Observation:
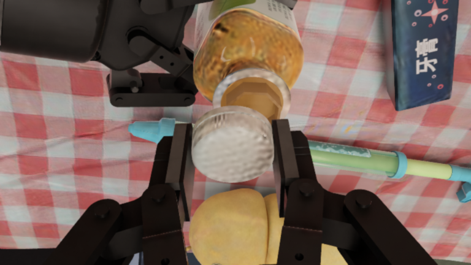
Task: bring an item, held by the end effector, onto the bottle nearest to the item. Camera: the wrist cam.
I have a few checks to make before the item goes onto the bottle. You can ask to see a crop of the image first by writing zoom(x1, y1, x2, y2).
zoom(130, 0, 310, 180)
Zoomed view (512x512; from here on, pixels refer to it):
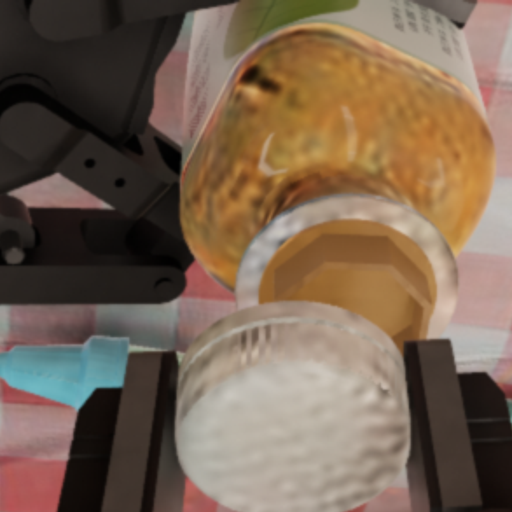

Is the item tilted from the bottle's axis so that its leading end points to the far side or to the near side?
near side

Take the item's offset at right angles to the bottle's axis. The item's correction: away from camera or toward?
Away from the camera.

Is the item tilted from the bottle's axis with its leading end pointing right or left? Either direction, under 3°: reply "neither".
neither
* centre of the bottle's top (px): [351, 329]
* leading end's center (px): [292, 385]
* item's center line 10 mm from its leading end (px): [293, 433]
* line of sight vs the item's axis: 46°
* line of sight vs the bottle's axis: 37°
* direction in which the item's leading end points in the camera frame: [-0.02, -0.71, 0.70]
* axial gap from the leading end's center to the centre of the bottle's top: 31 mm
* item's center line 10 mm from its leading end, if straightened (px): [294, 428]
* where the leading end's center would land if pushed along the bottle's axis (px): [287, 274]
